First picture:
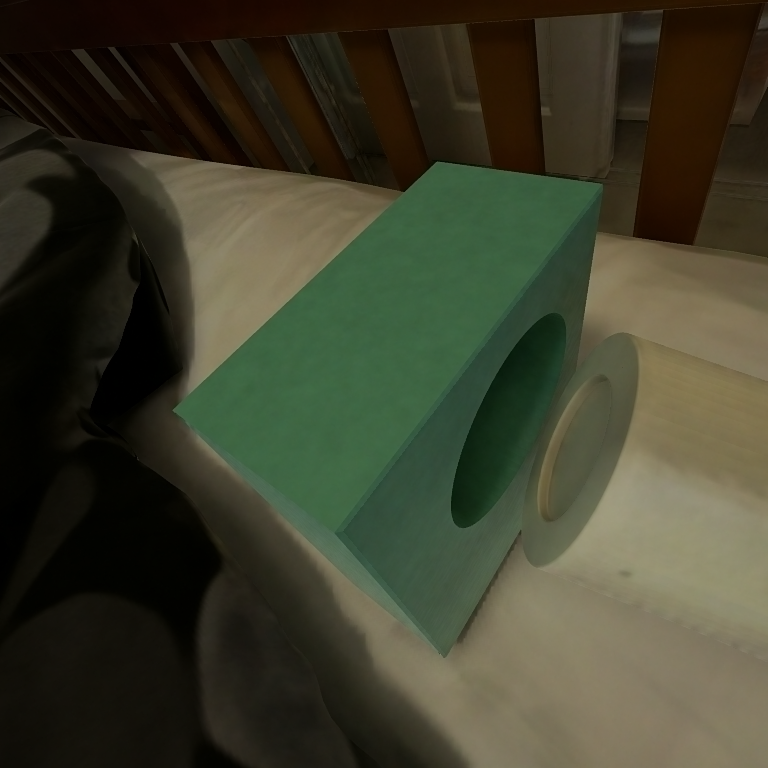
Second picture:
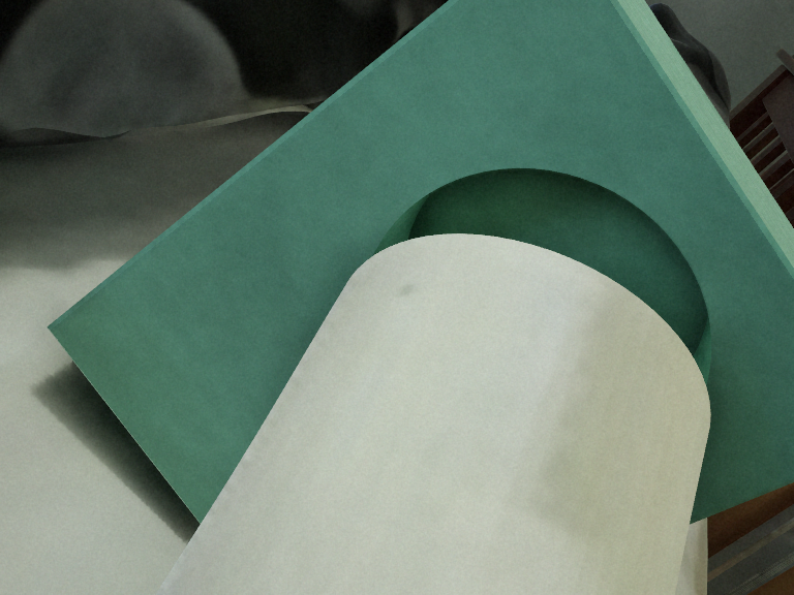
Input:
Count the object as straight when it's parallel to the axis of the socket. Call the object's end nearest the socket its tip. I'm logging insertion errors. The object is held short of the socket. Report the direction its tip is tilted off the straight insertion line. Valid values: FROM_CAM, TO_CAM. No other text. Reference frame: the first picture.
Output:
TO_CAM
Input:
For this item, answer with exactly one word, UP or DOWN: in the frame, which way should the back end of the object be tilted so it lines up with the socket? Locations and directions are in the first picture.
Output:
DOWN
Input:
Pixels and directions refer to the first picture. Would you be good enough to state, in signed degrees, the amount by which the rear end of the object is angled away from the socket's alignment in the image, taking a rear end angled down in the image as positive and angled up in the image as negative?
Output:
-3°
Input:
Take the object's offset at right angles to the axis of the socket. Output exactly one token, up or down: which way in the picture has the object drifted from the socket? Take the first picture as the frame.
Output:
up
